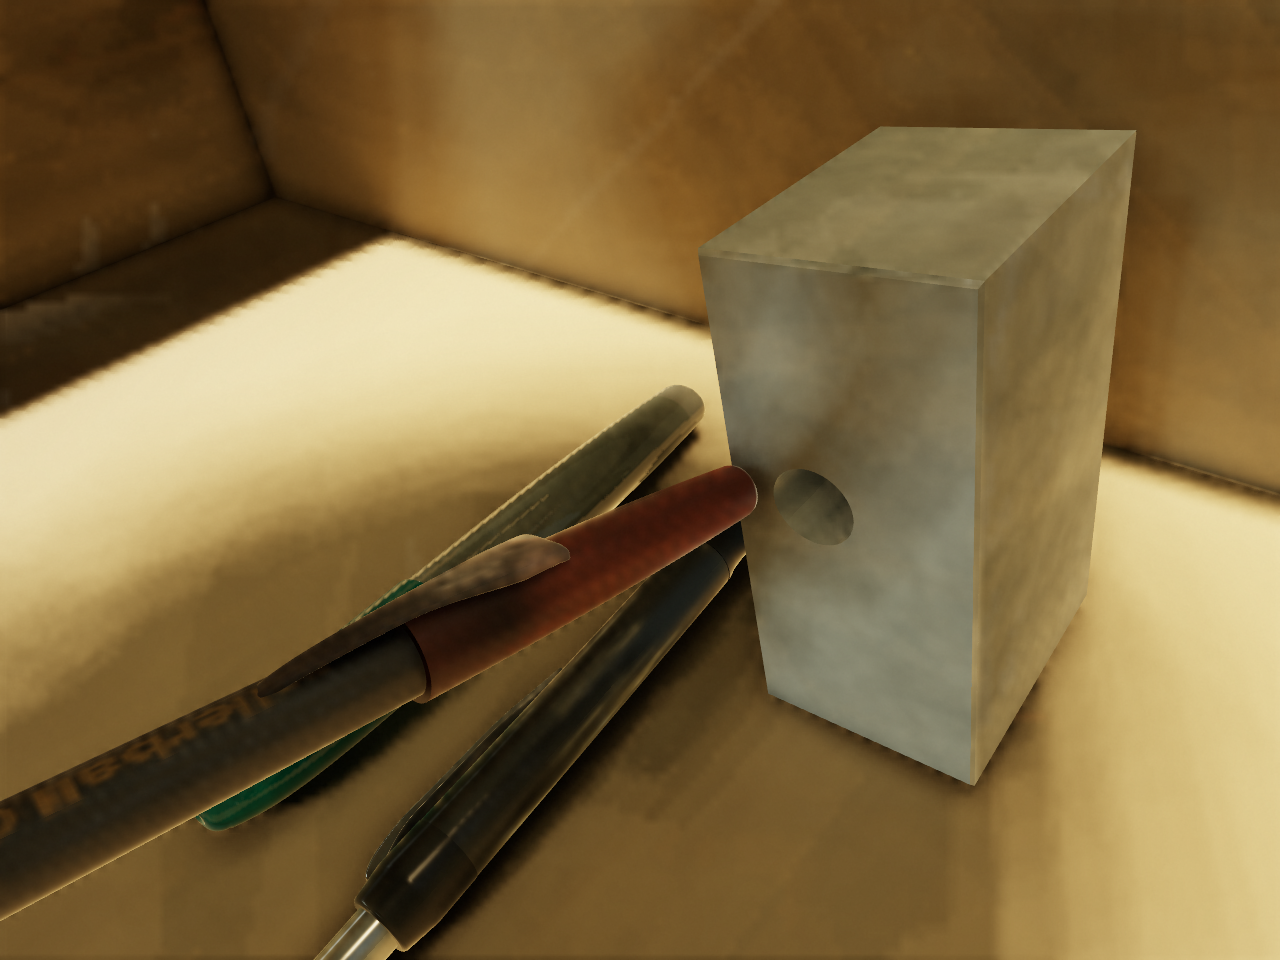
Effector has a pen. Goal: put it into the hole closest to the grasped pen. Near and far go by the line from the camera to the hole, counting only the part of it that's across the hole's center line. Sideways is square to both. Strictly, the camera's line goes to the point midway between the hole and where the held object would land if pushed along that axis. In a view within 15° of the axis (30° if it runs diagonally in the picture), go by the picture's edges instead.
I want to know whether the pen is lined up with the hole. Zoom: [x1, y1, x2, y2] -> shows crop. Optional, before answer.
[560, 380, 1000, 820]
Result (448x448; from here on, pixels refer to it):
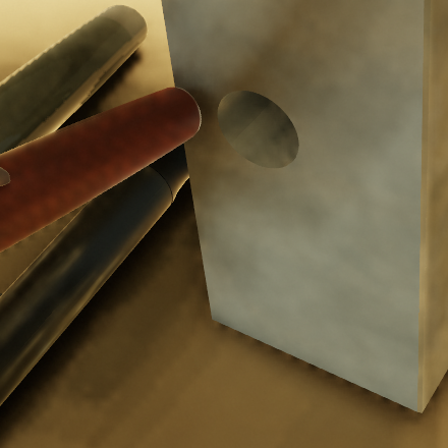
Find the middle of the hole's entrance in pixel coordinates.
(257, 130)
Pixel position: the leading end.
(181, 111)
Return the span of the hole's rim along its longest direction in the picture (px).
94 px
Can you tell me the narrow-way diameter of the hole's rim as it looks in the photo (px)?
61 px
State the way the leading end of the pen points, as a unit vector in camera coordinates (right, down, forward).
[0.71, -0.32, 0.63]
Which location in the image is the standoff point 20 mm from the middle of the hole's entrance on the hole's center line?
(175, 216)
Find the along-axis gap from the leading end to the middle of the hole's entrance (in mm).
3.9 mm
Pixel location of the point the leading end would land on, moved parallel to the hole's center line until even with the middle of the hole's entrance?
(197, 96)
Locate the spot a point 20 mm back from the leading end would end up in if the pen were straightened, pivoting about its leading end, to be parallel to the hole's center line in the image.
(94, 194)
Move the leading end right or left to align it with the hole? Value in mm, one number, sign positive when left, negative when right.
-9.3
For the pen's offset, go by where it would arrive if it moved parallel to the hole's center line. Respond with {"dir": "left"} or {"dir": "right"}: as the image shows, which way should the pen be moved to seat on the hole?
{"dir": "right"}
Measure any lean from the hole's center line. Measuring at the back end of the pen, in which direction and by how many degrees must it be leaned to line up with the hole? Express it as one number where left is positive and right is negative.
-12°
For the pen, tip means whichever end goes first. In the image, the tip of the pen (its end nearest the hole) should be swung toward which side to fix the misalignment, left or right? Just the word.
left
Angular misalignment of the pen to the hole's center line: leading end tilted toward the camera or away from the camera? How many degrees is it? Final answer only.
Away, 7°
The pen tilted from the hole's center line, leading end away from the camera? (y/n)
Yes
